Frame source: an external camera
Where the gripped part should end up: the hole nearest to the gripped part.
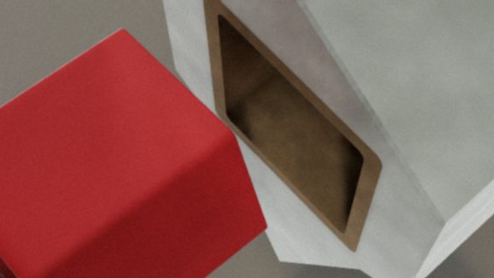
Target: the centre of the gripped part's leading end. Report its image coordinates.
[199, 133]
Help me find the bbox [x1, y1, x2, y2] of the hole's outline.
[217, 10, 364, 236]
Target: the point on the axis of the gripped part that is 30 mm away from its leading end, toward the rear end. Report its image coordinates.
[58, 235]
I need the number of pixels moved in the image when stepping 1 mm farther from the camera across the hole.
1.8
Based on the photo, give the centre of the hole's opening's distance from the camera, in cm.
15.0 cm
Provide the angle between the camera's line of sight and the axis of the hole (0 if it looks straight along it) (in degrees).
70°
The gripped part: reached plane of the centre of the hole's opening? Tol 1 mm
no
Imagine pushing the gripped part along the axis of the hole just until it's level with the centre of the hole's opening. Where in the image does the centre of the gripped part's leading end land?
[250, 95]
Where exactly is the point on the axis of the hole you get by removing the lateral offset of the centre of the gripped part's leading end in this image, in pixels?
[236, 172]
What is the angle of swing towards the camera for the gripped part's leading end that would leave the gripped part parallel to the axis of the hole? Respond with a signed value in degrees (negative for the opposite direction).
-3
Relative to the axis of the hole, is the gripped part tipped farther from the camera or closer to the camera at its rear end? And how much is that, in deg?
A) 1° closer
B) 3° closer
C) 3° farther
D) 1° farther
C
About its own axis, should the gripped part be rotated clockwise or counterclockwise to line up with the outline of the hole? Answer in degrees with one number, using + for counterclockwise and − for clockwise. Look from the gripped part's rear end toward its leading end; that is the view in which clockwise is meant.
-12
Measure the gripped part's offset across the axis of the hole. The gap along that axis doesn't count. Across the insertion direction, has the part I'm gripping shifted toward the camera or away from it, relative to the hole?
It has shifted away from the camera.
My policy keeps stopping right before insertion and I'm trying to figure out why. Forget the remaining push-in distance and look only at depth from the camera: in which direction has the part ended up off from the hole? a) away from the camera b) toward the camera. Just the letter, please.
a
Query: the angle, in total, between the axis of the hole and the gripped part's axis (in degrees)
3°
